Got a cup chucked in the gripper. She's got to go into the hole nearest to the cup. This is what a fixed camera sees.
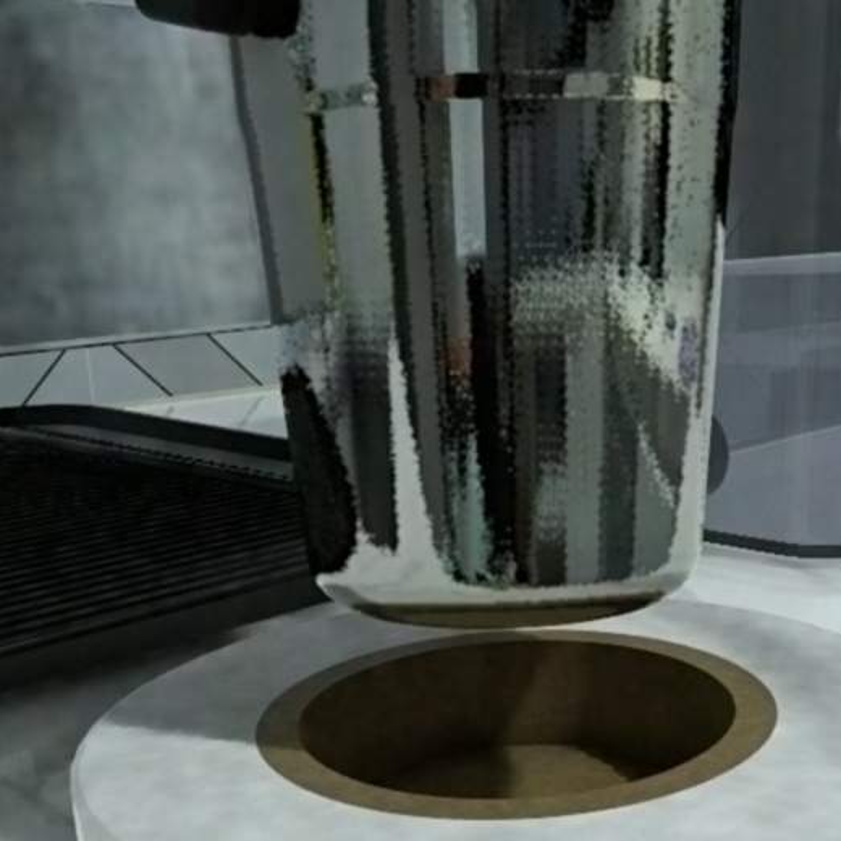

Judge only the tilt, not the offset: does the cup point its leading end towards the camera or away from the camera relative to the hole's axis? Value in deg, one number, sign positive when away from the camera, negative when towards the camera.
-5
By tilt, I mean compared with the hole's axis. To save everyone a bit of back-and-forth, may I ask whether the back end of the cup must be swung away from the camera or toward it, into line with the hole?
Toward
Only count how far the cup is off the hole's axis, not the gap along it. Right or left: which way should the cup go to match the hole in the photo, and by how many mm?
Right, 1 mm
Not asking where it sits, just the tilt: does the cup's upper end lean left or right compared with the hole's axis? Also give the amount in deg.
Right, 1°
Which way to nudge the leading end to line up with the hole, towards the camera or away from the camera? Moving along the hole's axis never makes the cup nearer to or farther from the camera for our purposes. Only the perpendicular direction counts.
Towards
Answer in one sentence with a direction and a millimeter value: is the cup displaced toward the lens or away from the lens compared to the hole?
It is displaced 5 mm away from the lens.
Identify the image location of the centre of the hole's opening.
x=516, y=707
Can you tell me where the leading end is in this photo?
x=506, y=597
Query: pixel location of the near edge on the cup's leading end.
x=508, y=635
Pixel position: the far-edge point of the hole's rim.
x=513, y=640
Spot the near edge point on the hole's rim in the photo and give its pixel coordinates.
x=521, y=798
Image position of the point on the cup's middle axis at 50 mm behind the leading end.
x=495, y=224
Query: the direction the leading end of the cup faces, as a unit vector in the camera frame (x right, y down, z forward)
[0.03, 0.98, 0.21]
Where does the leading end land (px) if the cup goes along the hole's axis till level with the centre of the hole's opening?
x=511, y=695
